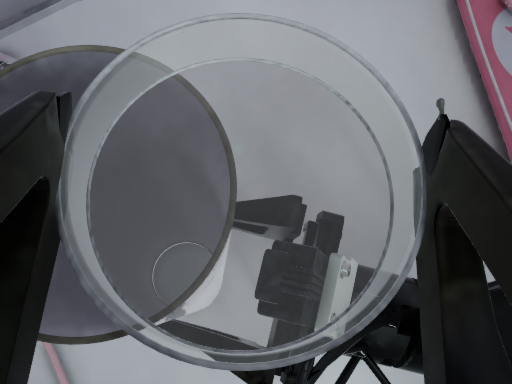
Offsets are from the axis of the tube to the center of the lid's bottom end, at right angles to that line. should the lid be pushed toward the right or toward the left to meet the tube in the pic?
toward the left

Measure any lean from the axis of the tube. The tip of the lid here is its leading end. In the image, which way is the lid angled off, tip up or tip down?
Tip down

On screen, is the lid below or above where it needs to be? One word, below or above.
below
